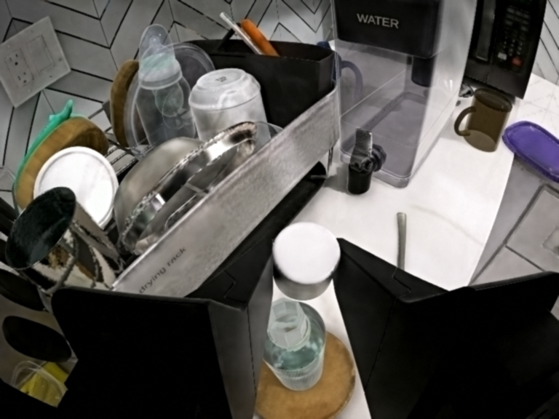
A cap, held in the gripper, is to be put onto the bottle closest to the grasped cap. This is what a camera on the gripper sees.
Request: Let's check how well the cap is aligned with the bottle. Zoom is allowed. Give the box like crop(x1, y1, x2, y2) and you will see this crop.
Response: crop(210, 200, 380, 370)
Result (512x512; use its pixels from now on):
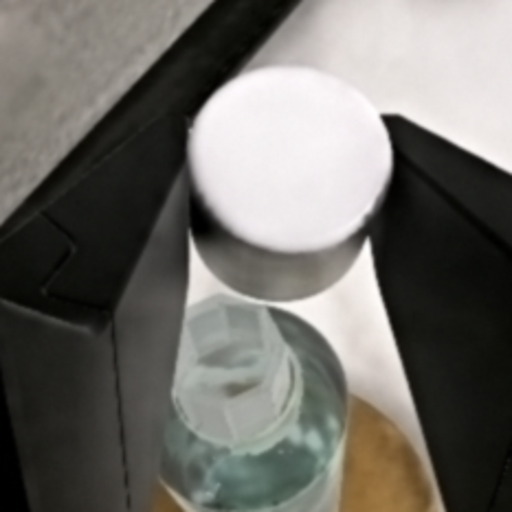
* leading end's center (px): [278, 217]
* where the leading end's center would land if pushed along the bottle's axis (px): [283, 270]
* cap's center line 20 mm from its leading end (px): [290, 155]

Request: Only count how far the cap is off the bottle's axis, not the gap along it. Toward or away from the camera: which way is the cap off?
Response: Away from the camera

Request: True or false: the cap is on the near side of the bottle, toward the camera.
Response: False

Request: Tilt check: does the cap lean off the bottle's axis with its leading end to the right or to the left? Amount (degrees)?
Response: left, 4.4°
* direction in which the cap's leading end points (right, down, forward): [0.01, 0.53, 0.85]
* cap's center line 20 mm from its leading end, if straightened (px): [270, 129]

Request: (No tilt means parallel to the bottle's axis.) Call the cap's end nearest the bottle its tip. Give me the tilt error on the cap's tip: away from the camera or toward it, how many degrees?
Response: Away from the camera, 10.5°
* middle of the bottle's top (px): [222, 350]
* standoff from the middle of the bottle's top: 16.1 mm
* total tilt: 11.4°
